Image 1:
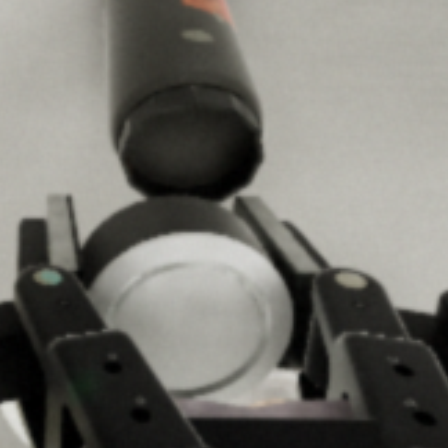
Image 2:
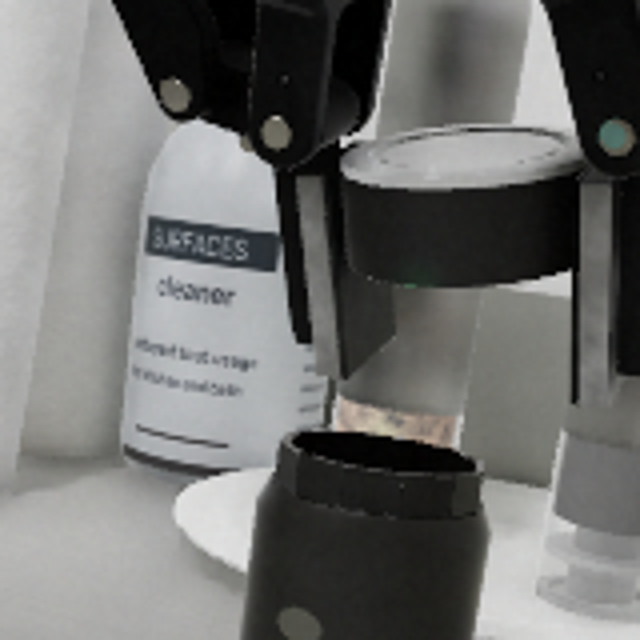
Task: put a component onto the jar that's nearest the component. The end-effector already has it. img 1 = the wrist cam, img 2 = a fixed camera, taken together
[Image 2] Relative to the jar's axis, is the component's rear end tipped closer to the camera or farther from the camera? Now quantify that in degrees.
14 deg closer
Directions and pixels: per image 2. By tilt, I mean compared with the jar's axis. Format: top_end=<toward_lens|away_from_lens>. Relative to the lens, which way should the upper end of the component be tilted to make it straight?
top_end=away_from_lens
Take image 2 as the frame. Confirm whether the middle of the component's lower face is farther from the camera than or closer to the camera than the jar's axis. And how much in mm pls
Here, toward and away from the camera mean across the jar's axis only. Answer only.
1.8 mm farther
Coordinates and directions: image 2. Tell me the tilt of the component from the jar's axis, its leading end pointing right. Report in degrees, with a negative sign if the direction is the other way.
10
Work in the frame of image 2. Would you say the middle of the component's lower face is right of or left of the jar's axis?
right
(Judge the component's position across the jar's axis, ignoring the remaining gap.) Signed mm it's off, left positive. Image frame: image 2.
-9.8 mm
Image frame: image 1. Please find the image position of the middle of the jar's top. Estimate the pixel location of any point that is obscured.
(191, 158)
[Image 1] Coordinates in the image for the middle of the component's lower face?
(167, 280)
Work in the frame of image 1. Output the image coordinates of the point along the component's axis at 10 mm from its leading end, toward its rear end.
(178, 308)
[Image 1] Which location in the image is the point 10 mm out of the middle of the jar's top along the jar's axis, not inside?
(196, 185)
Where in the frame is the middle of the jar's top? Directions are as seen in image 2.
(382, 451)
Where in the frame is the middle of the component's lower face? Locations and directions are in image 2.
(472, 251)
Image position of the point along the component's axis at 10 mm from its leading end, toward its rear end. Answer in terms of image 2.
(470, 190)
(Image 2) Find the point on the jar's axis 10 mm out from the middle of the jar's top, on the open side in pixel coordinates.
(391, 394)
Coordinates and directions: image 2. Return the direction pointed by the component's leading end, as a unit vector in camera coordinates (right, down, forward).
[0.08, 0.89, 0.44]
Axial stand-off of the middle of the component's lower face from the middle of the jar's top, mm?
35.0 mm
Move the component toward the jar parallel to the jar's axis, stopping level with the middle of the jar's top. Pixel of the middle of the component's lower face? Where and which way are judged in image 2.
(439, 458)
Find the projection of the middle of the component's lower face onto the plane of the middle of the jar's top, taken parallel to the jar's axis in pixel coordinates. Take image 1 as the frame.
(154, 172)
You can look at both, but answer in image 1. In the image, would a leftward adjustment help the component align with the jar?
No
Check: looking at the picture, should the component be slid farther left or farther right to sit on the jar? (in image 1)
Farther right
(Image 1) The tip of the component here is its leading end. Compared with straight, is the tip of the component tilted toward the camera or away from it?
The tip is tilted 15° away from the camera.
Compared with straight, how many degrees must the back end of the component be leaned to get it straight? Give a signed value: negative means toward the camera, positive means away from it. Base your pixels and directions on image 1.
+15°
